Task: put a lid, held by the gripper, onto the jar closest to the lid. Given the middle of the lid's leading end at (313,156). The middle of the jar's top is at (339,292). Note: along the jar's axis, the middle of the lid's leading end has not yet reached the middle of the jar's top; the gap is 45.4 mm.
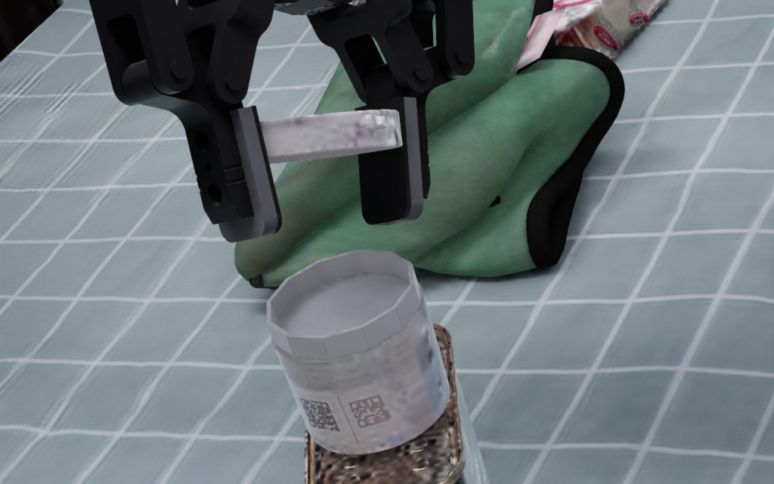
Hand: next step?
Tilt the lid's upper end 12° to the left and 29° toward the viewer, pivoting on its bottom. Move the lid 5.8 mm to the left and 4.5 mm toward the viewer. Then slide it straight on.
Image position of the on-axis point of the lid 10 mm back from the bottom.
(309,123)
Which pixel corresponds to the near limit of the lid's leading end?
(323,151)
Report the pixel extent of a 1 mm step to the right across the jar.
3.2
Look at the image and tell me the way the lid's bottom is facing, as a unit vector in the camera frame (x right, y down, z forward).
[0.11, 0.99, 0.00]
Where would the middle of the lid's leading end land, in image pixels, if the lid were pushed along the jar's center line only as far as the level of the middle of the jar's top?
(354,280)
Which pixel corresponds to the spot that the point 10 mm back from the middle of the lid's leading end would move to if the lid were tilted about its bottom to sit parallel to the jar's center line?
(303,127)
